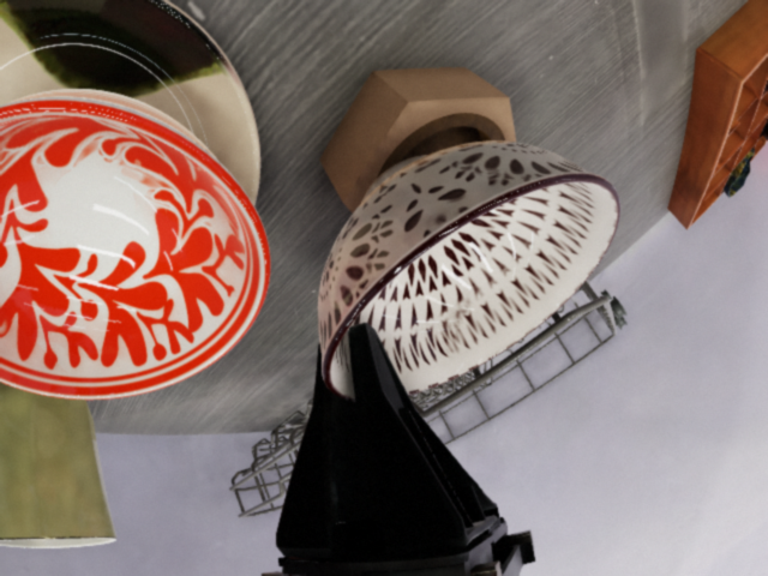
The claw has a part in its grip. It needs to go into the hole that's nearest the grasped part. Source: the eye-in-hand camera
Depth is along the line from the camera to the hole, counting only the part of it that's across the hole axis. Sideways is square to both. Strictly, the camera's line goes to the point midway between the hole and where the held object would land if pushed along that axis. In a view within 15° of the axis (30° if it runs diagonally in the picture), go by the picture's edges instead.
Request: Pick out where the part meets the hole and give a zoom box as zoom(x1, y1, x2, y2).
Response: zoom(200, 70, 490, 360)
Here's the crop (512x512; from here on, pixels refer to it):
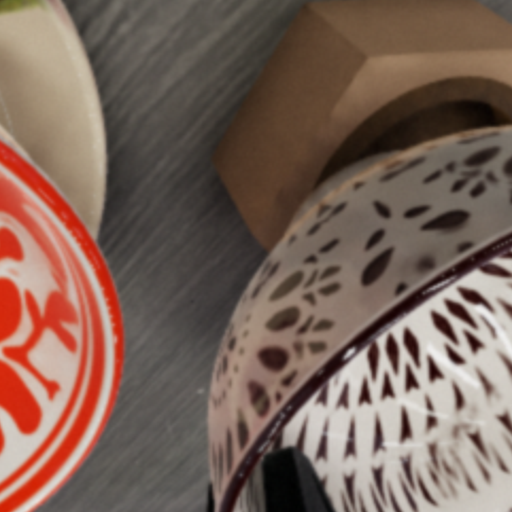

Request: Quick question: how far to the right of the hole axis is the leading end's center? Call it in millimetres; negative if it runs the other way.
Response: -17

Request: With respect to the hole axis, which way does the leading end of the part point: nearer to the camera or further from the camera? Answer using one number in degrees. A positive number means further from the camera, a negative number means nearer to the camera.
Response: +1.4
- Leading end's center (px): (372, 232)
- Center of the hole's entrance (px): (432, 196)
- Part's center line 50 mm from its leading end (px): (486, 393)
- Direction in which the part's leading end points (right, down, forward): [-0.40, -0.76, 0.52]
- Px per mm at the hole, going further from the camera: 2.6
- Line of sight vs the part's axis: 49.4 deg
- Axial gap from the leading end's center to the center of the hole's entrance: 2 mm
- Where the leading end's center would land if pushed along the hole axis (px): (369, 228)
